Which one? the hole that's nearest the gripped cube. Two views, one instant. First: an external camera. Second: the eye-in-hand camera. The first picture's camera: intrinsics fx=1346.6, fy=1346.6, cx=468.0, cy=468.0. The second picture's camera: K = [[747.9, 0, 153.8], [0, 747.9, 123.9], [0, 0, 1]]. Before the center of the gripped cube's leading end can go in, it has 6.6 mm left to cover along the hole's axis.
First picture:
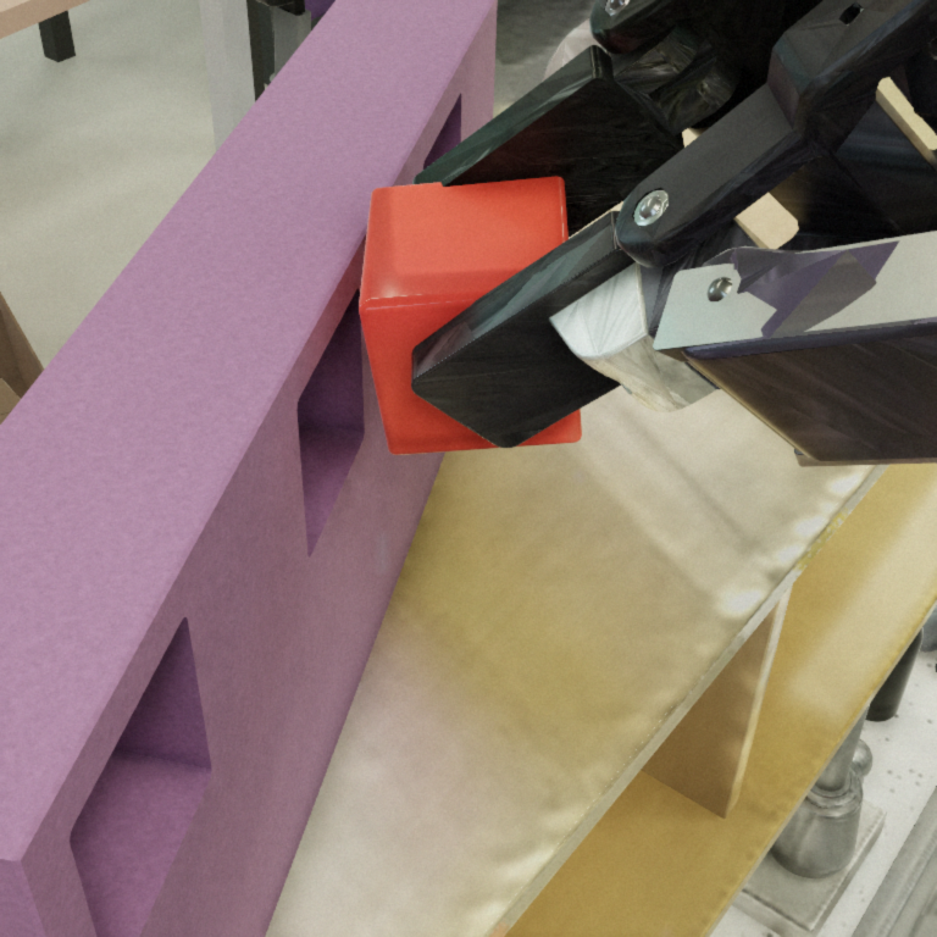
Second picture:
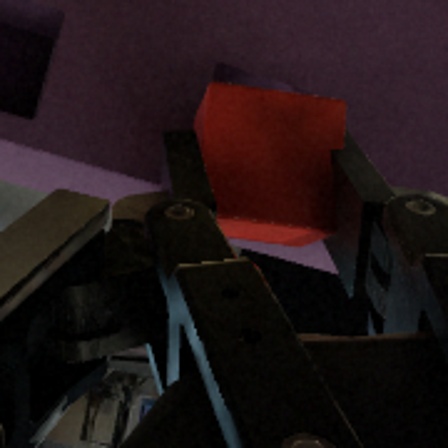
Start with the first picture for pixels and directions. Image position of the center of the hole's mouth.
(334, 421)

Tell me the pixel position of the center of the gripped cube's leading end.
(379, 322)

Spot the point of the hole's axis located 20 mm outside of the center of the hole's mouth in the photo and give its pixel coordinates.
(457, 441)

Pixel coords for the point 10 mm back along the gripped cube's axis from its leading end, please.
(445, 316)

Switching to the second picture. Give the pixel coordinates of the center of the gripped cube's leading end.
(247, 180)

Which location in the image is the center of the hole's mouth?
(262, 131)

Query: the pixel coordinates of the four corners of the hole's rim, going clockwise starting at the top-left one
(216, 61), (323, 96), (309, 202), (195, 168)

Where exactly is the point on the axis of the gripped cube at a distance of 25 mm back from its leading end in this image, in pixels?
(269, 159)

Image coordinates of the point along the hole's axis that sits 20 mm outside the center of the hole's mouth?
(297, 104)

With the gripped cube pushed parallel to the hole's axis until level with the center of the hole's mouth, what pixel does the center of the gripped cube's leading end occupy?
(237, 187)

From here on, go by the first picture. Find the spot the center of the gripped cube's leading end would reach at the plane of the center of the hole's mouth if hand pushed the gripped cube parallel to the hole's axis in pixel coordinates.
(337, 315)

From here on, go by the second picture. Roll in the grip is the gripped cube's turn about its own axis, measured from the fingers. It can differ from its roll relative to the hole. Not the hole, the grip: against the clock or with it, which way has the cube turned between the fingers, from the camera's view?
with

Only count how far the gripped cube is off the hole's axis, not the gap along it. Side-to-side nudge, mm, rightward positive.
8 mm

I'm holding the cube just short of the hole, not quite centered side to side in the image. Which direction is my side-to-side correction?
Rightward.

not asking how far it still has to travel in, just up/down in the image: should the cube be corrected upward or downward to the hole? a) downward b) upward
b

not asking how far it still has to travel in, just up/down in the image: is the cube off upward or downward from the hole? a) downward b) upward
a

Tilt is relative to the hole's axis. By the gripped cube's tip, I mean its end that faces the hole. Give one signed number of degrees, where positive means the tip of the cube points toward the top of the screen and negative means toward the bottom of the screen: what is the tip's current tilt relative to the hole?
5.0

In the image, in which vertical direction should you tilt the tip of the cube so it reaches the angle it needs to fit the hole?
Down

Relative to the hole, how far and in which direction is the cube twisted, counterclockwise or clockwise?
It's twisted 5.3° counterclockwise.

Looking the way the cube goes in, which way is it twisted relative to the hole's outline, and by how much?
Counterclockwise, 5.3°

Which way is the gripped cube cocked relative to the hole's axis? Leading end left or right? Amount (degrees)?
Right, 12.7°

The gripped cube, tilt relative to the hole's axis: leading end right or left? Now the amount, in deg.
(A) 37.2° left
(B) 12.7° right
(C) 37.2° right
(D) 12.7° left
B
